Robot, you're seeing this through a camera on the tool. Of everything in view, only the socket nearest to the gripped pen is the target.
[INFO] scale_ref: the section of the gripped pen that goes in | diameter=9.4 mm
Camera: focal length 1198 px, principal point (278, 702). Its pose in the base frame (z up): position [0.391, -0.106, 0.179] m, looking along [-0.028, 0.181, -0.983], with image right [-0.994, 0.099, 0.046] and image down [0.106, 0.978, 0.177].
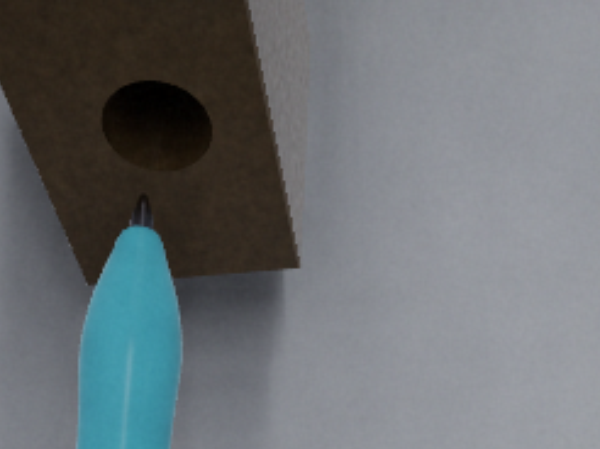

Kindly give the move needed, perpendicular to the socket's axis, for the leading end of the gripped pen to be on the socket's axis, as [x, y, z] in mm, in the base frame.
[-0.1, 1.2, -1.8]
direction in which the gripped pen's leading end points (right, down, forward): [0.05, -0.97, 0.23]
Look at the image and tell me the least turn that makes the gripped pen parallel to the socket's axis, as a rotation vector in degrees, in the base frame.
[9, -1, 0]
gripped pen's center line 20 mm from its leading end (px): (128, 382)
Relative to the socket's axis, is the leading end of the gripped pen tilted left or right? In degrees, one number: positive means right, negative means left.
-1
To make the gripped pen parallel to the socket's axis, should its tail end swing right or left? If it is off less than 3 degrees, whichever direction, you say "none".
none
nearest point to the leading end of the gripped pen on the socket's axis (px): (148, 210)
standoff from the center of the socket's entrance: 10.8 mm
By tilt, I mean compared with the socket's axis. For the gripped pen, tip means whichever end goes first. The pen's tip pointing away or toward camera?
toward
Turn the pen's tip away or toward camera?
away
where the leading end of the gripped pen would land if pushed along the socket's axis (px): (153, 110)
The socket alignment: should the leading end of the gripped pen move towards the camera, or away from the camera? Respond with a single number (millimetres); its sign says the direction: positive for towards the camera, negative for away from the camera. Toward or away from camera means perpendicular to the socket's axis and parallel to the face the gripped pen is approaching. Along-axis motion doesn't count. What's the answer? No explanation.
-2.1
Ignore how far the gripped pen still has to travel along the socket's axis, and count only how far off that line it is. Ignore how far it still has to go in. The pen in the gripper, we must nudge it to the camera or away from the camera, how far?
Away from the camera, 2.1 mm.
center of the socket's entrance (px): (157, 127)
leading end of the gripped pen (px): (144, 193)
